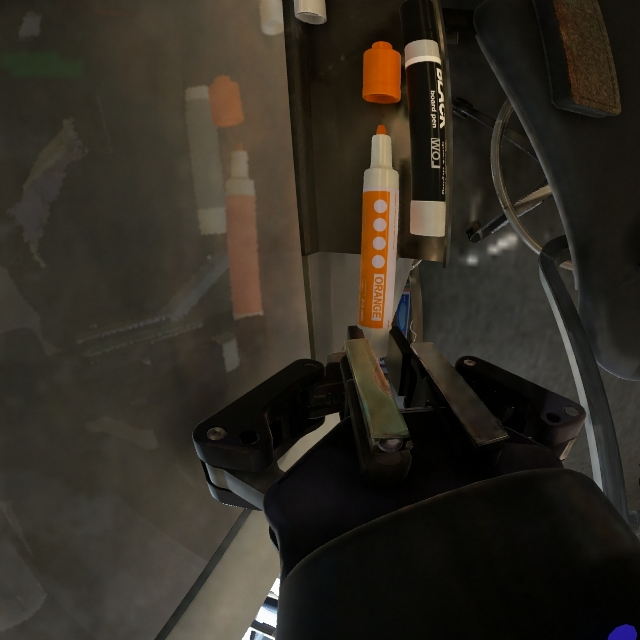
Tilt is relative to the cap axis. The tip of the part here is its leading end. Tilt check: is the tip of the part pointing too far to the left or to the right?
left
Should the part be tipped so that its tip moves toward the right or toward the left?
Its tip should move toward the right.
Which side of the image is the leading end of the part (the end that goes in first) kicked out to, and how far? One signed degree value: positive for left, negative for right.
2.0°
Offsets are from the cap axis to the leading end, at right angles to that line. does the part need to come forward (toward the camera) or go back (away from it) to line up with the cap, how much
forward, 7.0 mm
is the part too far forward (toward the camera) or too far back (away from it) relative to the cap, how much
too far back, 7.0 mm
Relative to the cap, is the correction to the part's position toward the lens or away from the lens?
Toward the lens
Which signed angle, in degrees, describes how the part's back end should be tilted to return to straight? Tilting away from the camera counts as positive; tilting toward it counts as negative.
+10.4°
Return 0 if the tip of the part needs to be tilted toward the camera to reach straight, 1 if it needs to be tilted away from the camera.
0
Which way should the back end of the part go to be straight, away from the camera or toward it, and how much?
Away from the camera, 10.4 degrees.
